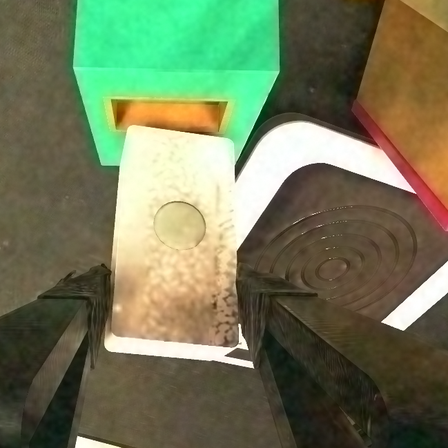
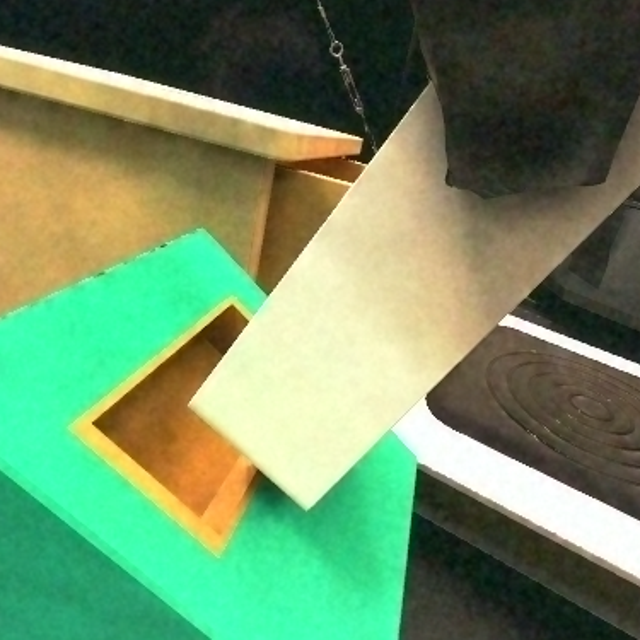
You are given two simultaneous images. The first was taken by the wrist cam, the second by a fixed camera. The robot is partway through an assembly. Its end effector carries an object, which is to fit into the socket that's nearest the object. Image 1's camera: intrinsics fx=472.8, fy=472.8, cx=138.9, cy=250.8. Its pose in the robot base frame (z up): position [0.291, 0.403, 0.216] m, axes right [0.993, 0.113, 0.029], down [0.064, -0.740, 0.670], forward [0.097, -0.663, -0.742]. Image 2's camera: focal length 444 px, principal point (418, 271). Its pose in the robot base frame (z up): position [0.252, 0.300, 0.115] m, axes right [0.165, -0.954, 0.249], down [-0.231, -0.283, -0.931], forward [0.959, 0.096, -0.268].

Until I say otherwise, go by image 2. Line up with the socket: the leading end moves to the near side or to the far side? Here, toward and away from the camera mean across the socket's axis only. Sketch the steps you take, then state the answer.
Image 2: leading end at (302, 398), socket at (227, 396)
Image 1: leading end at (174, 149), socket at (168, 116)
Let g be the gap along the axis, d the offset away from image 2's camera, and s the offset downward in image 2
s ≈ 7.6 mm
In image 2 it looks 9.0 mm out along the axis: 0.74 g + 0.67 d - 0.04 s = 9.0
In image 1 it looks 2.7 mm across the axis (right is positive): 0.96 d - 0.27 s = 2.7
Solving: g = 8.1 mm, d = 5.0 mm
So: near side

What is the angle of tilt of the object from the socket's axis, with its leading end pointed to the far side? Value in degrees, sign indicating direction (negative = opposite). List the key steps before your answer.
If it were straight, the object would be seen about 54° from end-on
It's seen about 50° from end-on
Its back end leans 54 - 50 = 4° to the near side, so its leading end points to the far side
So: 4

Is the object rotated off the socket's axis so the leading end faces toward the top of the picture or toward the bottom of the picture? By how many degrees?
12 degrees down

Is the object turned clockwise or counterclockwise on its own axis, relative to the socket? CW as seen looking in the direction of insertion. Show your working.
Across its leading end, its midline runs from (256, 356) to (349, 439)
Matched to the socket, that would run from (251, 361) to (352, 432)
So it's rolled about 10° clockwise
So: clockwise

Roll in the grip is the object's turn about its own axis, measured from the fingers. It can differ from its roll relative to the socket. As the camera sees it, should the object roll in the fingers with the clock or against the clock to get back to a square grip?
against the clock
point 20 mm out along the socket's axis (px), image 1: (166, 173)
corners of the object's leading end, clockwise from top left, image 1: (128, 123), (233, 138), (214, 172), (121, 159)
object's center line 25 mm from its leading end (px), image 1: (172, 212)
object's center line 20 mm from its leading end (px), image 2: (371, 319)
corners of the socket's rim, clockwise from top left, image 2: (90, 423), (232, 303), (306, 380), (220, 536)
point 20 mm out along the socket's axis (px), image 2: (313, 332)
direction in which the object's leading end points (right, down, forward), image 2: [-0.63, 0.71, 0.32]
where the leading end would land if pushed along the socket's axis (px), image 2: (270, 420)
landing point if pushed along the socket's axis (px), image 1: (175, 128)

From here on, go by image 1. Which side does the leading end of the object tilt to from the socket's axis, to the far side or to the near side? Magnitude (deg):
12 degrees to the far side

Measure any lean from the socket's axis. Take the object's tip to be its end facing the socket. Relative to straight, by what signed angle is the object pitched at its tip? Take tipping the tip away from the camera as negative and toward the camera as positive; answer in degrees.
-12°
